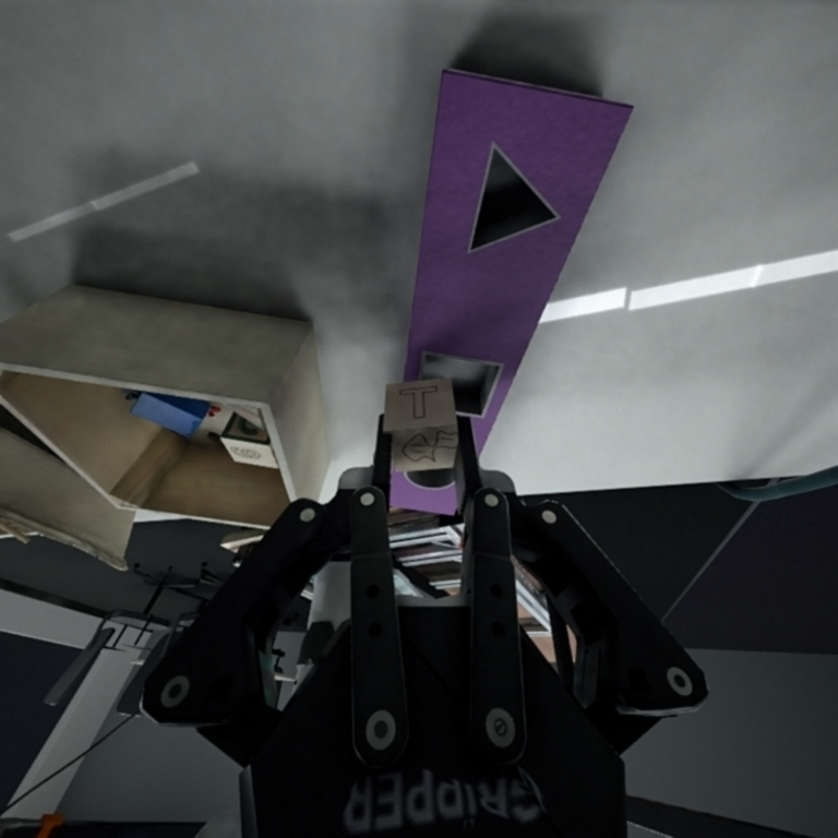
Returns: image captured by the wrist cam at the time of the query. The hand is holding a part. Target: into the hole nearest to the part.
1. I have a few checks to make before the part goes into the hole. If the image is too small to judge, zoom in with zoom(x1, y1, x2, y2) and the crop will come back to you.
zoom(270, 230, 550, 510)
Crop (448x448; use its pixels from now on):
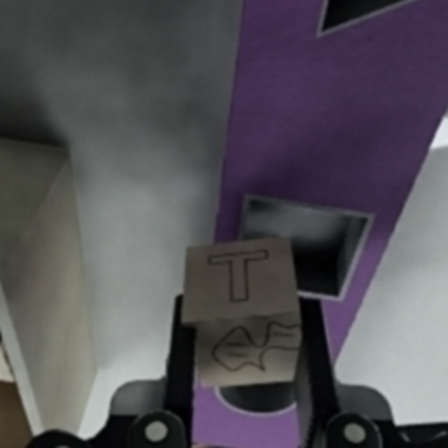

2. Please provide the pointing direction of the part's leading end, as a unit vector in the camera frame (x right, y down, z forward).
[-0.01, -0.72, 0.69]

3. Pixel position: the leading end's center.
(244, 277)

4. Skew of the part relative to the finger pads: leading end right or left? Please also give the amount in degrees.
Right, 0.3 degrees

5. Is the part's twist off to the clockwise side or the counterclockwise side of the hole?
counterclockwise

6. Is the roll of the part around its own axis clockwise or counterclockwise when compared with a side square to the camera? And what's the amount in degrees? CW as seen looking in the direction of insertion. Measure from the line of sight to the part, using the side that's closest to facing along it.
Counterclockwise, 6.0 degrees

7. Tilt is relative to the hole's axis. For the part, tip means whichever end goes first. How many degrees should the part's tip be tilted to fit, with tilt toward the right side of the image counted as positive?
5.6°

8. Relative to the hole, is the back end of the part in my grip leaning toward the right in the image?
Yes

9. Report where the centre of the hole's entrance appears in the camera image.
(297, 252)

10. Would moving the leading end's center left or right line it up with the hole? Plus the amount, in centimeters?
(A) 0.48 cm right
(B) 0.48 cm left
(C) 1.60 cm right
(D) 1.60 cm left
C

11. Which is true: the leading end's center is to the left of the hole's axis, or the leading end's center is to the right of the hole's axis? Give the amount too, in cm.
Left, 1.60 cm

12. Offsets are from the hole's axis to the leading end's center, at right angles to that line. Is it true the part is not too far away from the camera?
No

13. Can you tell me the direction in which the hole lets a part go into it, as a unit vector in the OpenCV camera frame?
[0.09, -0.73, 0.68]
